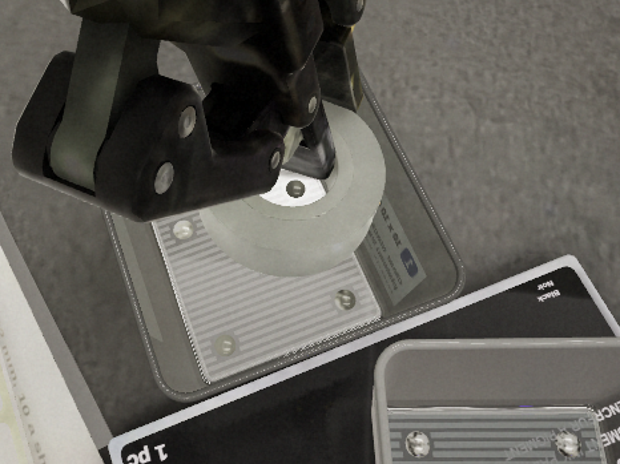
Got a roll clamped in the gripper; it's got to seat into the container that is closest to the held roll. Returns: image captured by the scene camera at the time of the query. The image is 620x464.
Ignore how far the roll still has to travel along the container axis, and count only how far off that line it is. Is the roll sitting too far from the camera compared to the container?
No

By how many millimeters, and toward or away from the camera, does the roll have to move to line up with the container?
1.2 mm away from the camera.

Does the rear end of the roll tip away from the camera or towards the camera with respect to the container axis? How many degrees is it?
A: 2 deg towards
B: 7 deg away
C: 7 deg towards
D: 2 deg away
B

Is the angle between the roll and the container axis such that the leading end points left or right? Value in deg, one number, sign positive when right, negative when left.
-3

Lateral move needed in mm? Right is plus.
-7.0 mm

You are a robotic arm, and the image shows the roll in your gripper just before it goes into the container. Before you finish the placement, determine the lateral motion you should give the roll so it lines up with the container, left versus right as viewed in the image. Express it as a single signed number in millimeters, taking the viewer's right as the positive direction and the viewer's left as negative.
-7.0 mm
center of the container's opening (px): (262, 200)
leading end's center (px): (284, 194)
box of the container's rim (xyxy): [81, 37, 469, 402]
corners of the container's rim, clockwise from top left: (81, 126), (338, 37), (469, 286), (168, 402)
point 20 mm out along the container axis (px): (262, 176)
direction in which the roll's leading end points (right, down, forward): [0.01, 0.52, 0.86]
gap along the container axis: 9.3 mm
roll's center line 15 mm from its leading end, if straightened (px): (286, 176)
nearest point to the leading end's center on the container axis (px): (262, 190)
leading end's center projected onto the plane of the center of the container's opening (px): (284, 205)
